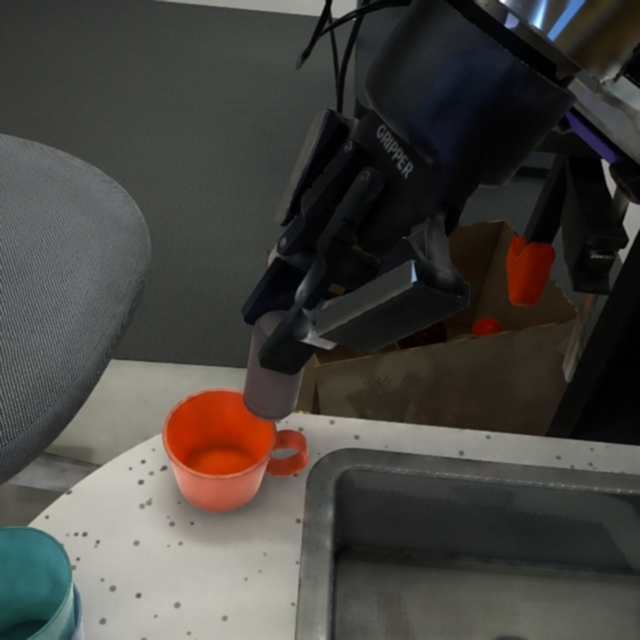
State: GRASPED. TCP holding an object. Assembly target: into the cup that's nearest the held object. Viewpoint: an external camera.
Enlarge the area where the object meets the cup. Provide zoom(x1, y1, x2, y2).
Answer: zoom(80, 250, 440, 610)
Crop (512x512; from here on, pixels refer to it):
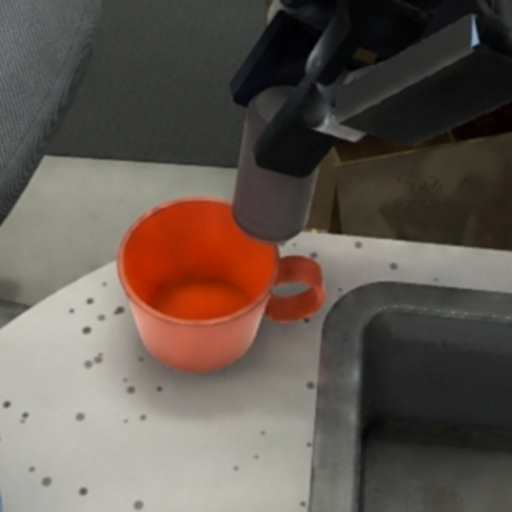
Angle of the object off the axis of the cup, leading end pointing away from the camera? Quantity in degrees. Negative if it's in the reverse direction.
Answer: -5
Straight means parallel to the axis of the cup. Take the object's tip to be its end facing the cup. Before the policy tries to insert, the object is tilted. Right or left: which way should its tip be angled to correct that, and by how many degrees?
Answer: Right, 5 degrees
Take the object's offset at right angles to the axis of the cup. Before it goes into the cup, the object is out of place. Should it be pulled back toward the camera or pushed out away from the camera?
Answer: Pulled back
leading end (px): [268, 220]
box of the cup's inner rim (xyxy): [123, 200, 274, 319]
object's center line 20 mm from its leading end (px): [276, 180]
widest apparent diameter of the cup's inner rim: 150 px
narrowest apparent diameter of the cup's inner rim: 119 px
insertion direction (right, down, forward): [-0.09, 0.72, 0.69]
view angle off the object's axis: 45°
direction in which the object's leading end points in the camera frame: [-0.18, 0.77, 0.61]
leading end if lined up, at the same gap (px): [199, 243]
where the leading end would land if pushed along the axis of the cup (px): [267, 234]
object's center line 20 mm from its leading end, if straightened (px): [271, 183]
